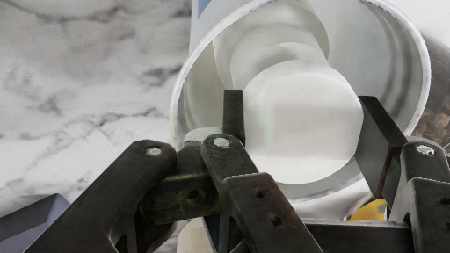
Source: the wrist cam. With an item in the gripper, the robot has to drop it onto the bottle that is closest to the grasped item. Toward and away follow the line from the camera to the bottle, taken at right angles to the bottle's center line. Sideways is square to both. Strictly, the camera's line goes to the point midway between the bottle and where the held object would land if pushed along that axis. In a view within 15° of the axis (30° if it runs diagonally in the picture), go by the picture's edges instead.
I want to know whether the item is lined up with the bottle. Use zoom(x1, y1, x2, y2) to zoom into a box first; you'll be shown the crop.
zoom(200, 0, 390, 190)
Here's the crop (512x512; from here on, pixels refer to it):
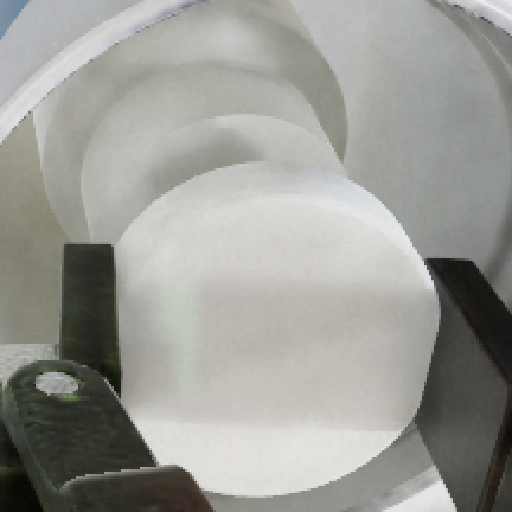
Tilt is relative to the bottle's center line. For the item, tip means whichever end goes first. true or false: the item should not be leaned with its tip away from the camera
true
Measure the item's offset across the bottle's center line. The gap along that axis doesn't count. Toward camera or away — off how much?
3 mm away from the camera.
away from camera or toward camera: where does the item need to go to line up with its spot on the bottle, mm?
toward camera, 3 mm
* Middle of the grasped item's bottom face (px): (256,314)
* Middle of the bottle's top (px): (223,233)
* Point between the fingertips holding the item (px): (255,307)
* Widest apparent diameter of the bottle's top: 267 px
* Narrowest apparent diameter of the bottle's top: 211 px
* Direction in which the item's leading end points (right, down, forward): [-0.02, -0.47, 0.88]
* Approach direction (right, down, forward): [-0.10, -0.63, 0.77]
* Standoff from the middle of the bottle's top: 1.8 cm
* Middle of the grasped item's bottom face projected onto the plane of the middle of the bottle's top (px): (230,246)
